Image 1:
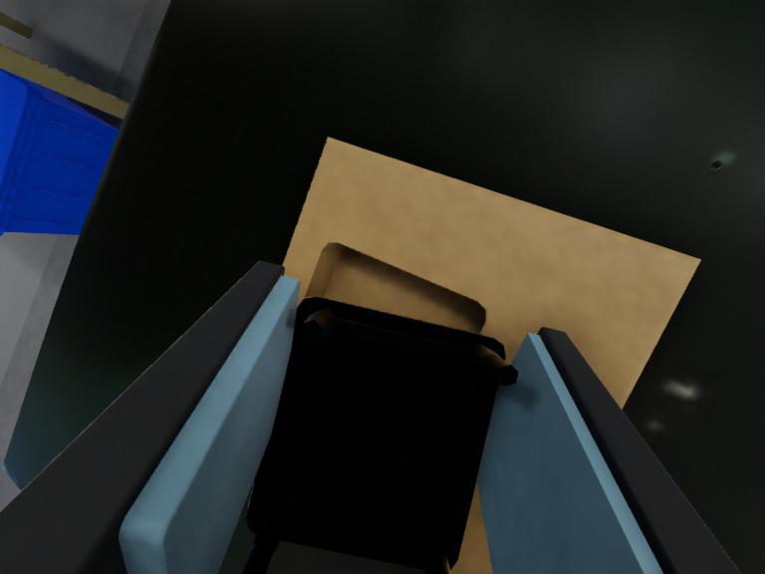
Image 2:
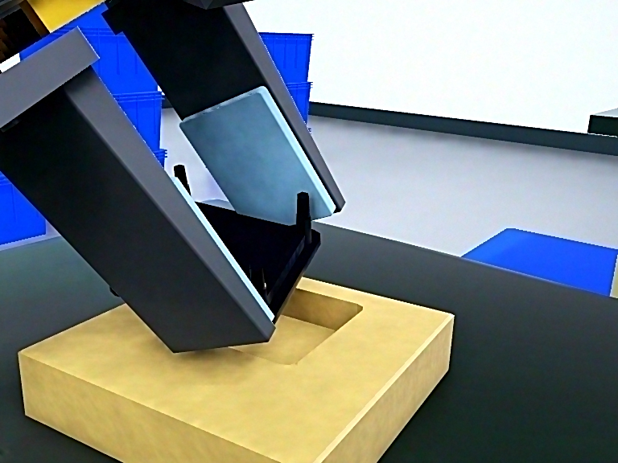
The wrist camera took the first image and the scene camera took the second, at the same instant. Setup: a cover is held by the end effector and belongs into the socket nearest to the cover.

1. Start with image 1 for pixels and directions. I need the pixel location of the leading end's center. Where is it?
[377, 430]
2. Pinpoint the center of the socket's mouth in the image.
[366, 360]
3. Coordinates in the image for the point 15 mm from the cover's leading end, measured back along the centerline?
[380, 470]
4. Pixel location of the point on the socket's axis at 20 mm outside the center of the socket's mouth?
[326, 382]
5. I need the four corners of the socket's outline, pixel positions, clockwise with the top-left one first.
[326, 236], [491, 307], [408, 492], [265, 402]
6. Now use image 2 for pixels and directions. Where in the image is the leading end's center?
[220, 265]
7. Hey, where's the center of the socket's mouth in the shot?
[260, 312]
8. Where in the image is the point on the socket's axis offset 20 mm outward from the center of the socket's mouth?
[261, 245]
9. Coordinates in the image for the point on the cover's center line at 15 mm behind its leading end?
[214, 220]
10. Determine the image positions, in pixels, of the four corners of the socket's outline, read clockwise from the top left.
[144, 319], [238, 273], [368, 306], [290, 367]
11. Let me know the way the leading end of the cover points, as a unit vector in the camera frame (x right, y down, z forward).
[0.01, 0.77, 0.63]
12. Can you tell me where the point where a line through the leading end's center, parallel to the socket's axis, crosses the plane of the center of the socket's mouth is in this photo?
[221, 323]
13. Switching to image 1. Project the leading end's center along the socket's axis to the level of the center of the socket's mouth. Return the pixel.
[402, 401]
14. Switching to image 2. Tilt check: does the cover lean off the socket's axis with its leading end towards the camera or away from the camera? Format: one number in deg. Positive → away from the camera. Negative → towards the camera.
21
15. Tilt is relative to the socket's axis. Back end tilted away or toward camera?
toward
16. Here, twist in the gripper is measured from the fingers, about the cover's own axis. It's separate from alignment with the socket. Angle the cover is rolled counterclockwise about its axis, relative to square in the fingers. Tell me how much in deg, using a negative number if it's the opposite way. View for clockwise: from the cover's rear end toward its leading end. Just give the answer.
-1
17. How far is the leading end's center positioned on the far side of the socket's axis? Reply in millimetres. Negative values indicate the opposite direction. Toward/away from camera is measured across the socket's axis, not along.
-7
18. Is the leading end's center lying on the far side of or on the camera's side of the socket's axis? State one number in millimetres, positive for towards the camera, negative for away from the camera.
7
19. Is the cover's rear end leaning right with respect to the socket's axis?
No
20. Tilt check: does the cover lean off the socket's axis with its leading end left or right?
Right
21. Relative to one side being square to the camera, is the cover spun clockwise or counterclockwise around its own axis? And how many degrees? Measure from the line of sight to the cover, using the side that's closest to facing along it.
Clockwise, 33°
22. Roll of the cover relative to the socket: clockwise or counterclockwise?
Counterclockwise
